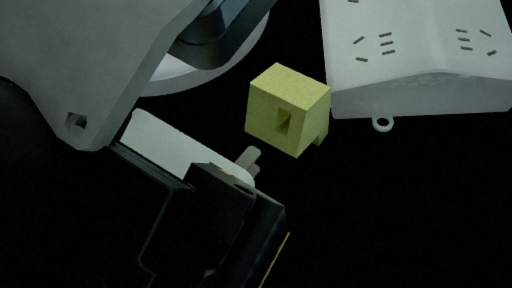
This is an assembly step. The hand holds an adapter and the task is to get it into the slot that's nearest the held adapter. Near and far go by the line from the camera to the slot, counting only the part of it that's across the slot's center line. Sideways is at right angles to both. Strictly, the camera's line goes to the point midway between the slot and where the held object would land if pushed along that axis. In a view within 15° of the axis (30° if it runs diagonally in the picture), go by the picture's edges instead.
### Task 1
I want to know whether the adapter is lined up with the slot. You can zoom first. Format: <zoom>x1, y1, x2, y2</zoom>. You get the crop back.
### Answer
<zoom>200, 70, 320, 190</zoom>
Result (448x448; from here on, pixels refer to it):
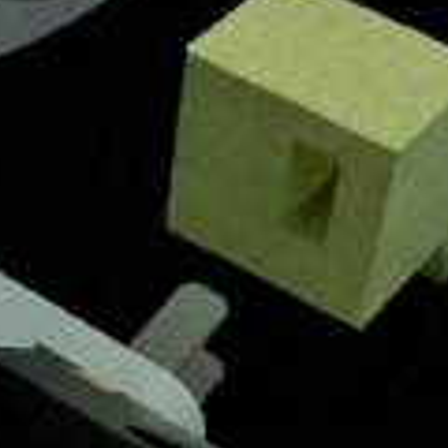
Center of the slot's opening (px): [309, 194]
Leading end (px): [208, 325]
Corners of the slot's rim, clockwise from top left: [293, 137], [341, 160], [324, 249], [278, 226]
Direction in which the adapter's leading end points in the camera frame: [0.56, -0.65, 0.51]
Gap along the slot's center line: 30.4 mm
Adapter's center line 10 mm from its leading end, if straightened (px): [160, 371]
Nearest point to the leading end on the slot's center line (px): [178, 316]
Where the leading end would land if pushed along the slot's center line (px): [338, 201]
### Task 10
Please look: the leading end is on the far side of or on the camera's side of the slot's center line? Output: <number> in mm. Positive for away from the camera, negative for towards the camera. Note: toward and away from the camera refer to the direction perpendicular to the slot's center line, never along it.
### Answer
-2.9
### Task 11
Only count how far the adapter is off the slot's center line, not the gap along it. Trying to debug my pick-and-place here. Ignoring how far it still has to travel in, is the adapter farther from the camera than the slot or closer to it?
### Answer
Closer
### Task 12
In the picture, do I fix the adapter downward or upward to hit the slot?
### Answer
Fix it upward in the picture.
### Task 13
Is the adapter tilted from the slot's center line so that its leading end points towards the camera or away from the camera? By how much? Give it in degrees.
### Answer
Towards, 11°
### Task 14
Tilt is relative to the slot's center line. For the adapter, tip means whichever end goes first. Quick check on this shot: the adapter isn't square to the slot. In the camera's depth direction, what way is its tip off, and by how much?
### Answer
Toward the camera, 11°
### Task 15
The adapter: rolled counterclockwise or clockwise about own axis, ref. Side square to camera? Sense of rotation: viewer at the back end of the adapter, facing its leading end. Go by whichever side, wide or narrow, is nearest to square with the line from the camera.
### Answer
Counterclockwise
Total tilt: 12°
